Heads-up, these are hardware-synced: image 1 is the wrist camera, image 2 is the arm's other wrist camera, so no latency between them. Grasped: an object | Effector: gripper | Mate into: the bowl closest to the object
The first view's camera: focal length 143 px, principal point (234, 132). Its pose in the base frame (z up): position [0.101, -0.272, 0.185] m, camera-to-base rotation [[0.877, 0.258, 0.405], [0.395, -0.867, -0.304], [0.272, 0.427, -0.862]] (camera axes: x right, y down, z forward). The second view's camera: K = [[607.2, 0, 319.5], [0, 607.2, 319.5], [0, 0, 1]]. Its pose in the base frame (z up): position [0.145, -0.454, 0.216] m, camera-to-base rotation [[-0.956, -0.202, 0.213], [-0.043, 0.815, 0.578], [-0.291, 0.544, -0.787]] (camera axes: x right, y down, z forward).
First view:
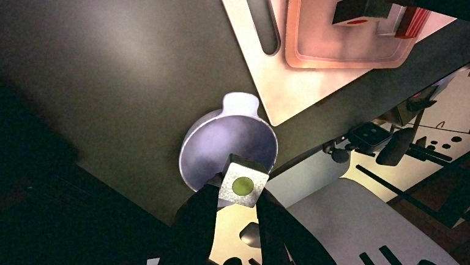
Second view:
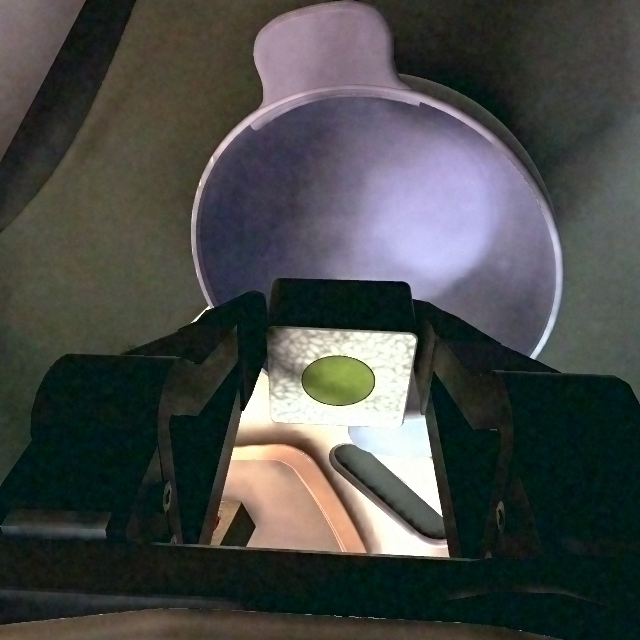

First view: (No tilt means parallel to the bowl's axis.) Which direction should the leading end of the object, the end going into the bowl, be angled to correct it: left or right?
left
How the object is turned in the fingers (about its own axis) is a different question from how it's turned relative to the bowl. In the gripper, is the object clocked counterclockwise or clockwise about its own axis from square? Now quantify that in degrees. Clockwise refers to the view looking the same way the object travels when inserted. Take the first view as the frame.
Clockwise, 1 degree
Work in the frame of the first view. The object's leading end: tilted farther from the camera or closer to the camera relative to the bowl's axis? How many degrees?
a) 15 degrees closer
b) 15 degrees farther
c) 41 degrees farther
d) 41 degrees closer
b
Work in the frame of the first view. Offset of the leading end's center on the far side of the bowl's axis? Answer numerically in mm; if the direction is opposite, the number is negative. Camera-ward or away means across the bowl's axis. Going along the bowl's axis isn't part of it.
-1.4
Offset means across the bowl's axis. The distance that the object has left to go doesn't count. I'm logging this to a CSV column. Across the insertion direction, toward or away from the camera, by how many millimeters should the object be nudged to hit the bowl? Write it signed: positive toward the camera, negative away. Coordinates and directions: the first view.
-1.4
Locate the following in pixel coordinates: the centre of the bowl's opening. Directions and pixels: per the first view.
(232, 161)
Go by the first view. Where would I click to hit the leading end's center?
(240, 173)
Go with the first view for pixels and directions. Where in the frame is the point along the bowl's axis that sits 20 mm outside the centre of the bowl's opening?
(237, 173)
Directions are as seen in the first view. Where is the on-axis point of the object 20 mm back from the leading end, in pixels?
(242, 185)
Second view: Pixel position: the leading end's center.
(339, 327)
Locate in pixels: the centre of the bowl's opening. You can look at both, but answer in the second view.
(362, 279)
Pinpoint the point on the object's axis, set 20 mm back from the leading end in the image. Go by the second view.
(339, 378)
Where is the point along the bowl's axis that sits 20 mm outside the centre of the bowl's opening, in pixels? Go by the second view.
(346, 313)
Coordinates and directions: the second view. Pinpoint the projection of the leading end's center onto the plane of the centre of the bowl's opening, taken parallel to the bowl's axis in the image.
(359, 285)
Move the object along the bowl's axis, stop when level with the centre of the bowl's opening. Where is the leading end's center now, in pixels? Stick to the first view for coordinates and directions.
(233, 160)
